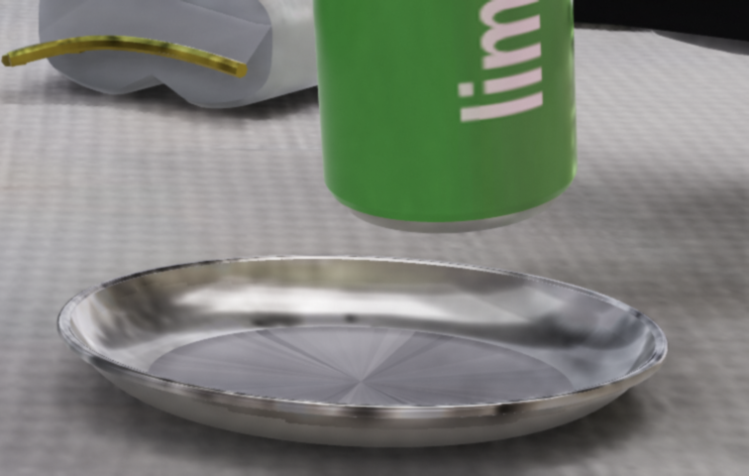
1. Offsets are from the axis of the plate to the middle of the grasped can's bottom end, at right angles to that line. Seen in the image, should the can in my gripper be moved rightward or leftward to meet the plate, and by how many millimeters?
Leftward, 18.5 mm

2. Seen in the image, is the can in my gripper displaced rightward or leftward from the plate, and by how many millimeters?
Rightward, 18.5 mm

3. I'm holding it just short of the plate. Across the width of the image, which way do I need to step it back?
To the left.

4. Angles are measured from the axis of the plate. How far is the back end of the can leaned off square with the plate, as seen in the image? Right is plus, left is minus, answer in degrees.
-5°

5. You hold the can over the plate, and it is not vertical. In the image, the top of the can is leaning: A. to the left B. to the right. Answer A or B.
A

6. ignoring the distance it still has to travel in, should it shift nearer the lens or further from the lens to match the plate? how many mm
nearer the lens, 11.1 mm

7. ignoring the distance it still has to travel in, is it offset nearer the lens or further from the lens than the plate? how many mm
further from the lens, 11.1 mm

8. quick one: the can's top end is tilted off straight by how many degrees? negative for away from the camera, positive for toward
+9°
